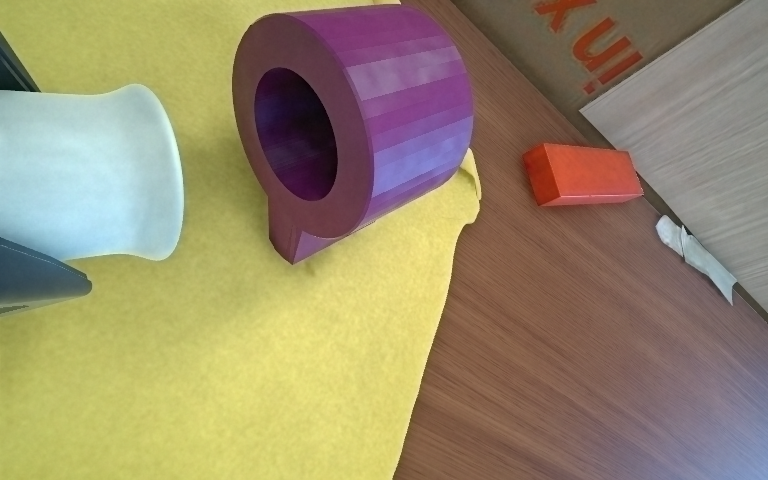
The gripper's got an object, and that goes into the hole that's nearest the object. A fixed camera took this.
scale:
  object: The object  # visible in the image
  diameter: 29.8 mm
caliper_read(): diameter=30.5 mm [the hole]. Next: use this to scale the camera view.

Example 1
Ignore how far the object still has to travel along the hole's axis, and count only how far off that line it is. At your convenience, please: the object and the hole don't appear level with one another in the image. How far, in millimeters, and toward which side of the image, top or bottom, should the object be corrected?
Toward the bottom, 1.1 mm

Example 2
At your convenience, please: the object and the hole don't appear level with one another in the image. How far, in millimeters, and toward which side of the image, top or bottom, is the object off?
Toward the top, 1.1 mm

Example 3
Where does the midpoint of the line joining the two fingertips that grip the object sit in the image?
(29, 213)

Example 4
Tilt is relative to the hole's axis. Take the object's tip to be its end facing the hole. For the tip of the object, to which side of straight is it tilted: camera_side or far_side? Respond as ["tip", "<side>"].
["tip", "far_side"]

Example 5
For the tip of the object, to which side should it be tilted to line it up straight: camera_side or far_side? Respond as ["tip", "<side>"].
["tip", "camera_side"]

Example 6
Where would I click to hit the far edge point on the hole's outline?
(261, 147)

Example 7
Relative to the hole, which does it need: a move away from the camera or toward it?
away

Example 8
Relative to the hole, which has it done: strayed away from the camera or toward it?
toward

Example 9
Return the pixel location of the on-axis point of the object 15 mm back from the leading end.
(43, 179)

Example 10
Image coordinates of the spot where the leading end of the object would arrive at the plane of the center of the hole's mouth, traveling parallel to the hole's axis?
(301, 130)

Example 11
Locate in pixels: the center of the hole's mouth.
(292, 138)

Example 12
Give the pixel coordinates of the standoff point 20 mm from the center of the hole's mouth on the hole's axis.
(212, 162)

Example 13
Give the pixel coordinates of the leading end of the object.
(150, 174)

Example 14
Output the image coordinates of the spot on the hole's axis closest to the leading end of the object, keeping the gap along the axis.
(146, 182)

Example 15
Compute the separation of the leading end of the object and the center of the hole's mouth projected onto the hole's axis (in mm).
33.0 mm

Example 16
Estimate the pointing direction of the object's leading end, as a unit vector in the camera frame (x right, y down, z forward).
[0.69, -0.15, 0.71]
